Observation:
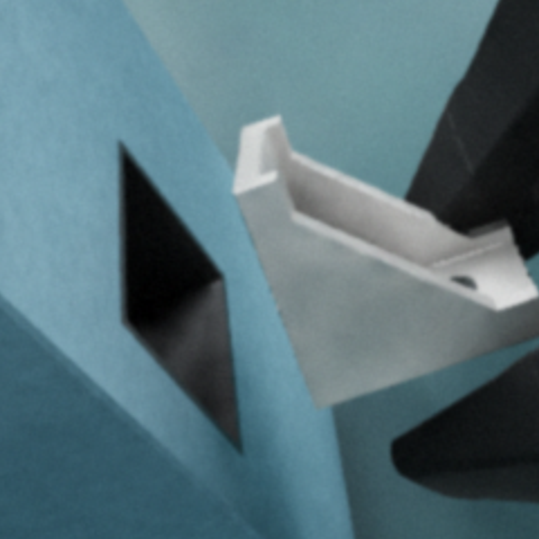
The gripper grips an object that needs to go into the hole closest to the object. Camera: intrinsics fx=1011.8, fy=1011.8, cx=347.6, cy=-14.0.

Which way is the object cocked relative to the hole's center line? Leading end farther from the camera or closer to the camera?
closer
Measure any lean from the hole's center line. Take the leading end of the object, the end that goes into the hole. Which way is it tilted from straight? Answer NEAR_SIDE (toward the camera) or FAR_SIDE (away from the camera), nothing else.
NEAR_SIDE
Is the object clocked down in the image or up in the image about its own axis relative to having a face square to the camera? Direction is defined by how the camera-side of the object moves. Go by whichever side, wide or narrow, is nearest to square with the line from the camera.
down
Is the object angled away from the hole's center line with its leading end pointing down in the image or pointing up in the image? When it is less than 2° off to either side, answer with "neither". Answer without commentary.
neither
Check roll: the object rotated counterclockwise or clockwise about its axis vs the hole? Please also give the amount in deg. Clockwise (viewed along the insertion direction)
28° clockwise
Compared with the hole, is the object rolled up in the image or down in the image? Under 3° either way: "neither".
up
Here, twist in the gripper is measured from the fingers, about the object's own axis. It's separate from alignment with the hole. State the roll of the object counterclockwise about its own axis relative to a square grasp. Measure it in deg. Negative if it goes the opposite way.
-29
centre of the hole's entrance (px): (181,297)
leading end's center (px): (276,261)
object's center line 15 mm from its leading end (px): (398,222)
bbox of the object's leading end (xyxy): [232, 124, 315, 412]
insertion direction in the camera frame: [-0.94, 0.33, 0.06]
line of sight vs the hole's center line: 72°
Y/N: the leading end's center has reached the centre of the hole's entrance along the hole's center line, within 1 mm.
no
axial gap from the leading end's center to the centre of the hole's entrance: 12.1 mm
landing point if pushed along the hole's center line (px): (180,293)
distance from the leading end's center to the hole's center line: 0.6 mm
